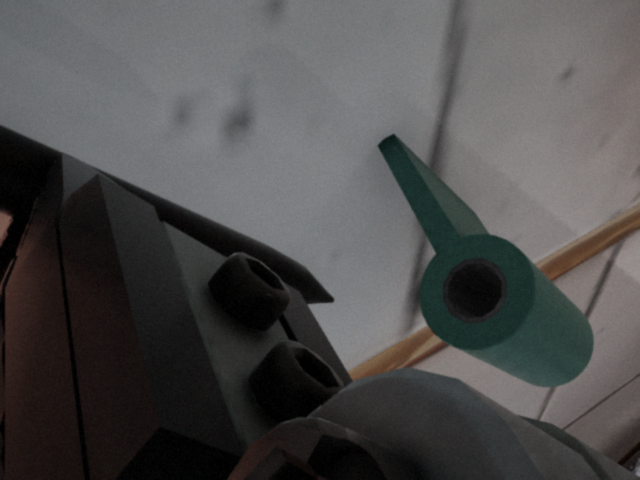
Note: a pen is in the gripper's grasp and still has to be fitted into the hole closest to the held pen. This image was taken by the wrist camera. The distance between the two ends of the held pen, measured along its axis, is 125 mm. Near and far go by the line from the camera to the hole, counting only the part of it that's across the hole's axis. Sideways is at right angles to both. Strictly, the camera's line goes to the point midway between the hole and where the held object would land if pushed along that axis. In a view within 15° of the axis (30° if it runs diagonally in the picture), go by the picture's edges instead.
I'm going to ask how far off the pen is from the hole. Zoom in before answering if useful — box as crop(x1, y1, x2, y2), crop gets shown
crop(220, 130, 570, 480)
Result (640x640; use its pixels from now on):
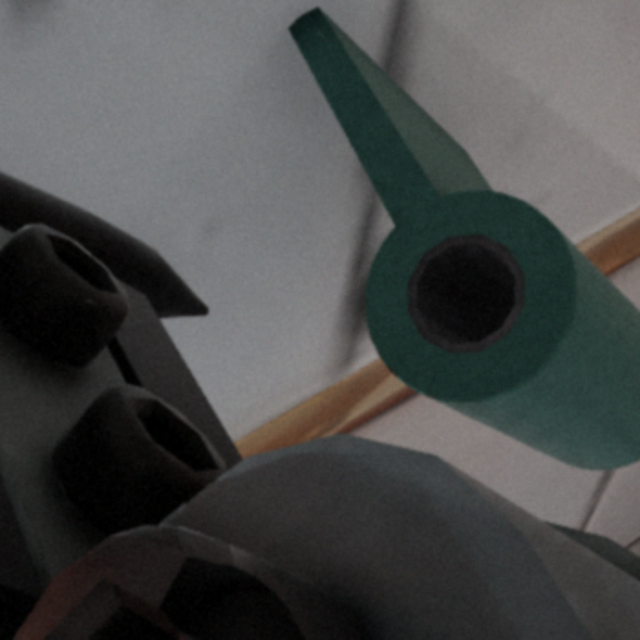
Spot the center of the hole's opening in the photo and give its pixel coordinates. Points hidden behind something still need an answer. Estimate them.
[464, 293]
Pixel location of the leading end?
[205, 311]
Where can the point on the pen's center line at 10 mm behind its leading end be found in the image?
[151, 290]
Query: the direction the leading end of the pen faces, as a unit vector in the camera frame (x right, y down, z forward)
[0.53, 0.27, 0.80]
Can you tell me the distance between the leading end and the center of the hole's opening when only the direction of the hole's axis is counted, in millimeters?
29.4
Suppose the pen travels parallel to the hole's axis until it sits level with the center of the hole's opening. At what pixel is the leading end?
[323, 365]
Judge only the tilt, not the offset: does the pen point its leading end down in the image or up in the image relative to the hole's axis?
Up
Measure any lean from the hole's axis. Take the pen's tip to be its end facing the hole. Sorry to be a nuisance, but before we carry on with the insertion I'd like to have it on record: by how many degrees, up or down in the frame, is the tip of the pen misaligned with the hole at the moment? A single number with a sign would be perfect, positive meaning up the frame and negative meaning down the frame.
+1.8°
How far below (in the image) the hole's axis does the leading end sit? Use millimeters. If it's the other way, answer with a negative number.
15.7
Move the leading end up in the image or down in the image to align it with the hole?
Up
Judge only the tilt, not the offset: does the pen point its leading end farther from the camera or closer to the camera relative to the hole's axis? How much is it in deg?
1.1° closer
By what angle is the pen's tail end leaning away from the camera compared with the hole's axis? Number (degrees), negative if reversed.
1.1
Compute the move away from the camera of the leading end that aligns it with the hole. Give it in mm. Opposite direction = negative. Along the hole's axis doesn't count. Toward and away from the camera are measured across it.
-11.2
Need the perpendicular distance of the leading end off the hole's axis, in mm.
19.3
